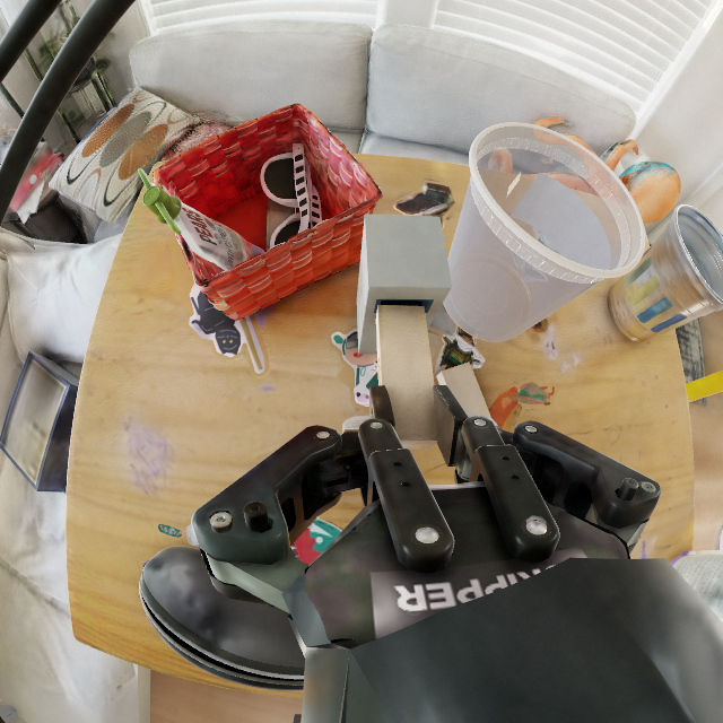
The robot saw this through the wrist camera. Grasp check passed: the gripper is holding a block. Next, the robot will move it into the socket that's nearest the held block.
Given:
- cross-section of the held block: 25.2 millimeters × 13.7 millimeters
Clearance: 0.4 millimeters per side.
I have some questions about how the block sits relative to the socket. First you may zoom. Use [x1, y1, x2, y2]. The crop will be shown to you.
[270, 260, 510, 500]
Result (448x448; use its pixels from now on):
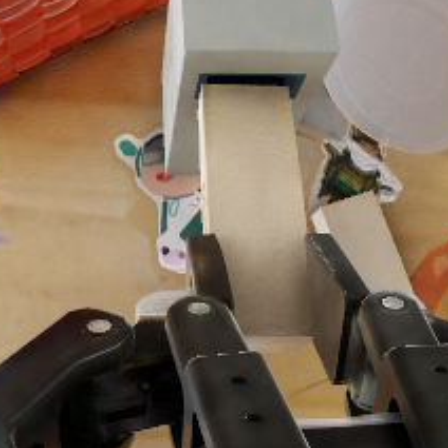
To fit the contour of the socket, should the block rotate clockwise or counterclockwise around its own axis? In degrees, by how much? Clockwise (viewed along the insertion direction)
clockwise, 0.4°
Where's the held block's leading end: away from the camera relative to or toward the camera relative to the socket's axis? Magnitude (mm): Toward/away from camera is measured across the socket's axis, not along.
0.0 mm
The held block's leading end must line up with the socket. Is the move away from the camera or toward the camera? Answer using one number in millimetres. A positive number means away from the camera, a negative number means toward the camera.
0.0
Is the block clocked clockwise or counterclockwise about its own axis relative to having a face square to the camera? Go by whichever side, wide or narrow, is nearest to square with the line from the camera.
clockwise
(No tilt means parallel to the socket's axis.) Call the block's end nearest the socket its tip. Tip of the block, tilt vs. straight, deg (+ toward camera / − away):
-12.7°
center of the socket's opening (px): (249, 86)
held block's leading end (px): (242, 98)
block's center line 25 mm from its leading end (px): (248, 171)
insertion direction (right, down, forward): [-0.03, -0.95, 0.30]
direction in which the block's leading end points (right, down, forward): [-0.01, -0.87, 0.50]
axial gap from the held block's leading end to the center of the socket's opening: 3.7 mm
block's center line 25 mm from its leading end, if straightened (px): (248, 179)
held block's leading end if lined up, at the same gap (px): (250, 98)
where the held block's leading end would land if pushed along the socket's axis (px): (241, 87)
